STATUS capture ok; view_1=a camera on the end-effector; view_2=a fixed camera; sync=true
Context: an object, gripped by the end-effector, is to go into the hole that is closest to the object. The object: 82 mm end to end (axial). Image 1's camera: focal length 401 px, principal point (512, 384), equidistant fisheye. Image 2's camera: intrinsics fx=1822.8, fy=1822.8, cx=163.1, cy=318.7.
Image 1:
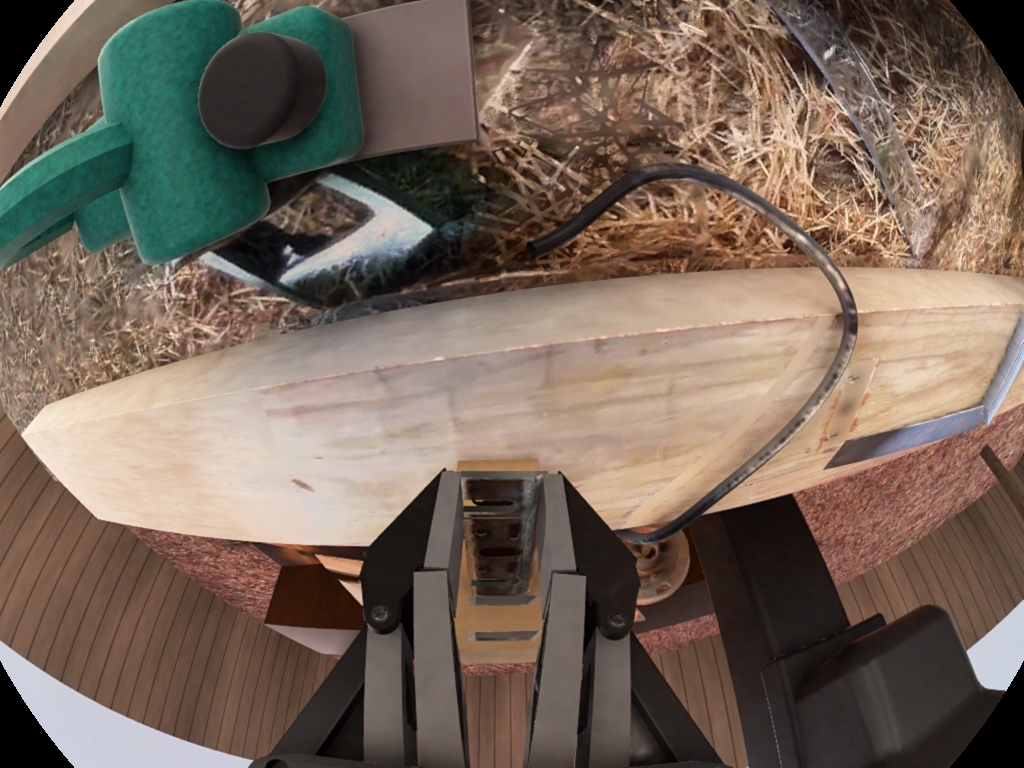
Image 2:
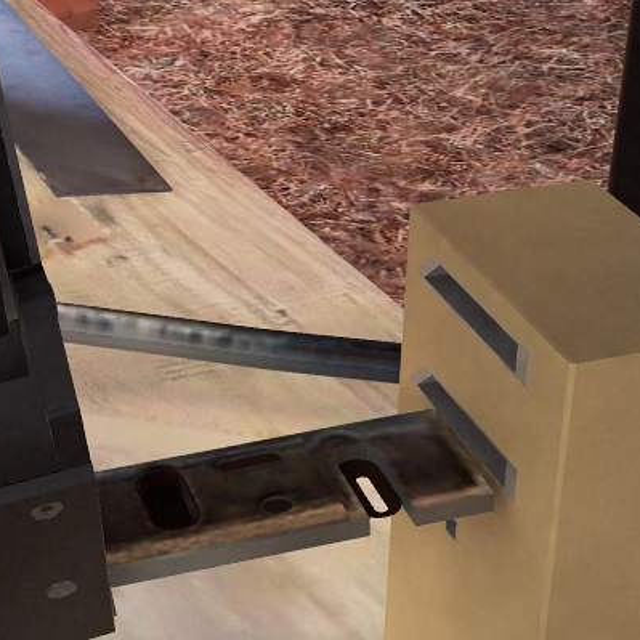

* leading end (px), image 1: (501, 593)
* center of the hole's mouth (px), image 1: (506, 600)
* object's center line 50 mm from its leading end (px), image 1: (503, 532)
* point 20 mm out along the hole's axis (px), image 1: (505, 583)
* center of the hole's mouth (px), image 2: (459, 421)
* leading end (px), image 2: (455, 449)
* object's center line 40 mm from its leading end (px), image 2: (171, 506)
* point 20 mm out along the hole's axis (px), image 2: (322, 445)
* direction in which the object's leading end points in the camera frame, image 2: [0.97, -0.17, 0.18]
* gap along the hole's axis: 1.3 mm
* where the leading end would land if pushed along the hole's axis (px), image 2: (464, 447)
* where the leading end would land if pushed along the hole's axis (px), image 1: (501, 594)
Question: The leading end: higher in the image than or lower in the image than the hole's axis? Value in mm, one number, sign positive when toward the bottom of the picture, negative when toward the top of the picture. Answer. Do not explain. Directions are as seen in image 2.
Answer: 3.7
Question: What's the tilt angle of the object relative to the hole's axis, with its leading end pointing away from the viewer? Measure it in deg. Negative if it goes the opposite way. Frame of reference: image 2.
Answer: -4.5
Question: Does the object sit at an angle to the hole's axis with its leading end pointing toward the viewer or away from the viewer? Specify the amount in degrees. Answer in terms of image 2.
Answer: toward, 4.5°
